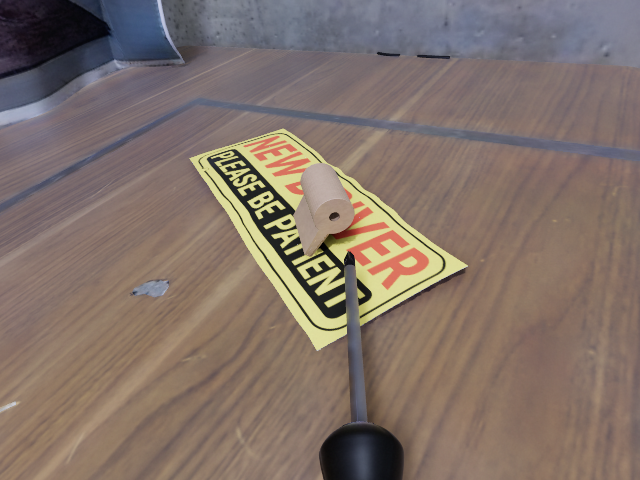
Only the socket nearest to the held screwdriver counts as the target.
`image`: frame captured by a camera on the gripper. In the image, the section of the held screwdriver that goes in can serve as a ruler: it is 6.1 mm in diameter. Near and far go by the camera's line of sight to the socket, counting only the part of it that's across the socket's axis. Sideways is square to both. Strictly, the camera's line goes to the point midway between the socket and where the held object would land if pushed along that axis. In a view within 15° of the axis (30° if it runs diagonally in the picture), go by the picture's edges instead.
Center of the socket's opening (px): [334, 216]
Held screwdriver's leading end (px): [348, 251]
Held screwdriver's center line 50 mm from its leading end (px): [352, 322]
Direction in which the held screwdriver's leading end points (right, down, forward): [0.02, -0.61, 0.79]
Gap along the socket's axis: 34.7 mm
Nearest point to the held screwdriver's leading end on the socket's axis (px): [349, 251]
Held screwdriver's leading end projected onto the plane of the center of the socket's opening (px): [334, 216]
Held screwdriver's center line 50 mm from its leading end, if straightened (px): [378, 320]
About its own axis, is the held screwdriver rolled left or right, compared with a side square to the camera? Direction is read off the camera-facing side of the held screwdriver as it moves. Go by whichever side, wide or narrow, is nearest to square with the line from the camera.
Right
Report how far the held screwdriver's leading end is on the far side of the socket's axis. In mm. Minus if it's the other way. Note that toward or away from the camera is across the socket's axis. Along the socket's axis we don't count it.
-0.2
